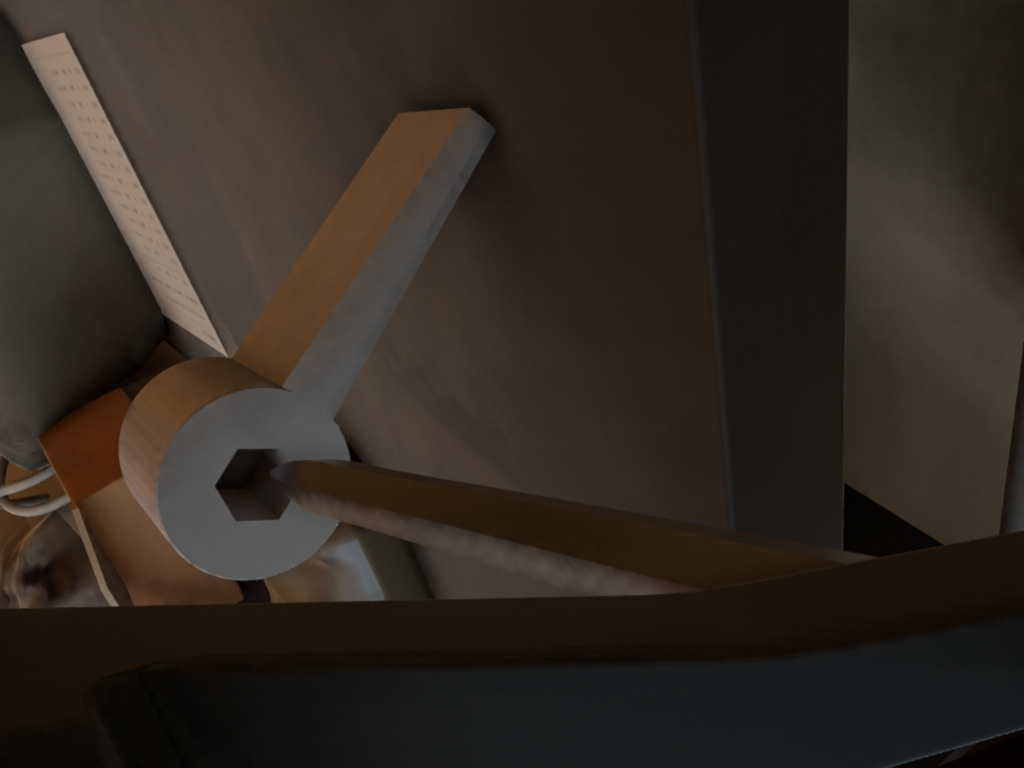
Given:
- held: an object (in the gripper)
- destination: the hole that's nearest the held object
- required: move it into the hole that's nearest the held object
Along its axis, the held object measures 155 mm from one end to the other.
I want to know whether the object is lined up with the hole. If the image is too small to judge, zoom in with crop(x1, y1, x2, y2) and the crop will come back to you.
crop(180, 360, 380, 560)
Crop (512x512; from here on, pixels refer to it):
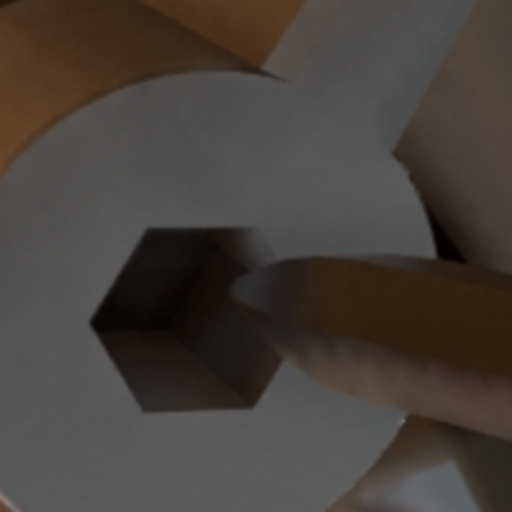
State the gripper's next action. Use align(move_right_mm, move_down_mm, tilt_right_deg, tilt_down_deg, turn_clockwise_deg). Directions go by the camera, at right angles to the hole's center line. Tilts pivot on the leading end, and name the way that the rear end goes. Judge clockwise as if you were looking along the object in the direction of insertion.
align(1.0, 5.2, -3, 9, 0)
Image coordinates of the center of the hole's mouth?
[201, 319]
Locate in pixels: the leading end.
[241, 290]
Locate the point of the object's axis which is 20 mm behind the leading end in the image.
[369, 321]
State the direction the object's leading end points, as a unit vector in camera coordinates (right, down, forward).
[-0.53, -0.01, 0.84]
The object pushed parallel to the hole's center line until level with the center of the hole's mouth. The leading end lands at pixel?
[182, 244]
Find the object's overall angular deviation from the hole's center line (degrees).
10 degrees
